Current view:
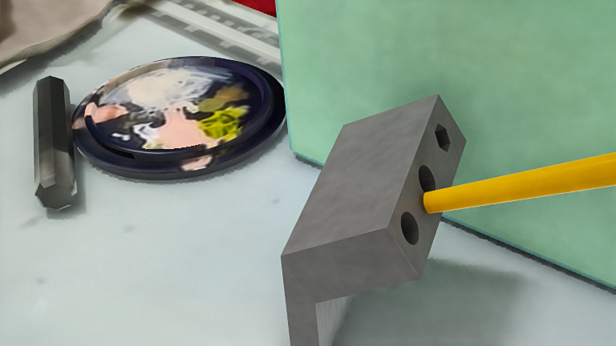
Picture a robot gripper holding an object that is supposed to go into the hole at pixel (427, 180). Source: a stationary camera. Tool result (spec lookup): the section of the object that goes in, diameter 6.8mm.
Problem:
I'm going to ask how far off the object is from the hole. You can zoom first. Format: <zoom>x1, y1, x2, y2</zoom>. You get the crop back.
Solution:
<zoom>390, 130, 520, 260</zoom>
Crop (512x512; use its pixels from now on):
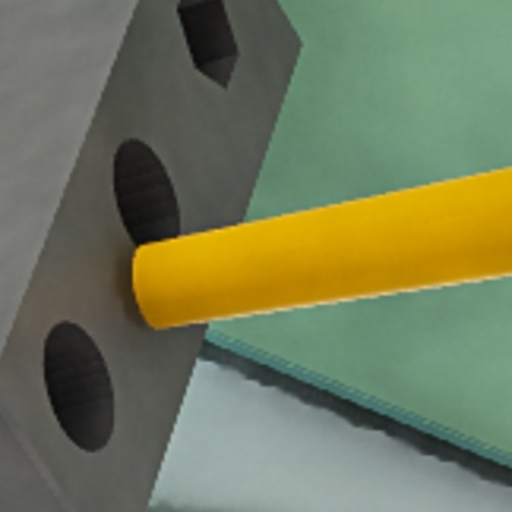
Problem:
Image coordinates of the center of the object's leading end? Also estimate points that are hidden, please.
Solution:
(150, 287)
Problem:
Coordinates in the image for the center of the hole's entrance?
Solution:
(146, 200)
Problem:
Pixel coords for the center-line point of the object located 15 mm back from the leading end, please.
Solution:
(342, 252)
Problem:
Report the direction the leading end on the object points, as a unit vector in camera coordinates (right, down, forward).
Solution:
[-0.86, 0.18, 0.48]
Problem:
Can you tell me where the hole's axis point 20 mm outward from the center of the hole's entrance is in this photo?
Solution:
(386, 131)
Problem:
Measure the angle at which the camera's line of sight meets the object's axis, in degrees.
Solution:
67°
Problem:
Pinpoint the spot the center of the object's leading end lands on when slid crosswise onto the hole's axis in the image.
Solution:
(162, 196)
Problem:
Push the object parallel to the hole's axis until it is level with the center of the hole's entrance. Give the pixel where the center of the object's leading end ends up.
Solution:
(134, 291)
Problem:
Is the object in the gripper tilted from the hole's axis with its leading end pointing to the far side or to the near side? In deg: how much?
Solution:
near side, 4°
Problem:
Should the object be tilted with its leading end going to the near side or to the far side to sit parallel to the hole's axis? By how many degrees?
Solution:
far side, 4°
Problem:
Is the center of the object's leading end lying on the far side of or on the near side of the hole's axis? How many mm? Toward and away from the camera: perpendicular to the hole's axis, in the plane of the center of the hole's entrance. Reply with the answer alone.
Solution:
near side, 5.9 mm
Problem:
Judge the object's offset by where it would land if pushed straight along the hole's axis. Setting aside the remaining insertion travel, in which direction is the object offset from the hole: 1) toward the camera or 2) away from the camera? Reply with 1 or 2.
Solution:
1
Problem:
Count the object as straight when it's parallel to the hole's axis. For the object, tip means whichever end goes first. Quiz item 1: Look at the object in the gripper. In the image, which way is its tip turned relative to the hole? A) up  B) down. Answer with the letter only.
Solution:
A
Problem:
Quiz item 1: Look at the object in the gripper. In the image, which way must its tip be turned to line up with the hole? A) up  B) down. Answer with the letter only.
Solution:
B
